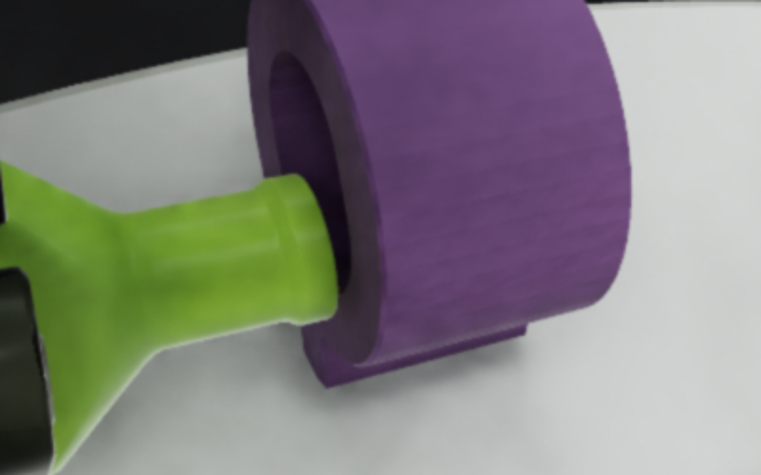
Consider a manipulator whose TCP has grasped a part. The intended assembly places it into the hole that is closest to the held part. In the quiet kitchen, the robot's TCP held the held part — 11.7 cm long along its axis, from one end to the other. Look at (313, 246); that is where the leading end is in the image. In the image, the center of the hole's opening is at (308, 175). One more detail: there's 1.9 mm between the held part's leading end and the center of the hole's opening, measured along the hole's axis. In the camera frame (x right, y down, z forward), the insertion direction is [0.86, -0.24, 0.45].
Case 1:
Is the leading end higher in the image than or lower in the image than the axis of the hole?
lower

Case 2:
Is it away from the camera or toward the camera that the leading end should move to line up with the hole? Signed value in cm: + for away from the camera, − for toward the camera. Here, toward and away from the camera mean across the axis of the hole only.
0.13

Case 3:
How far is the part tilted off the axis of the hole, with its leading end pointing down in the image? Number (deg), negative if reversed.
0

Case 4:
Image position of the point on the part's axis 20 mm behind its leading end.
(169, 277)

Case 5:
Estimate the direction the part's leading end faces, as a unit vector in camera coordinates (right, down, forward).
[0.86, -0.24, 0.44]

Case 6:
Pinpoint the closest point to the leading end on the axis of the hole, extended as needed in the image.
(295, 178)

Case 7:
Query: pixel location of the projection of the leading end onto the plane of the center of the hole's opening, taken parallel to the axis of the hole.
(326, 243)
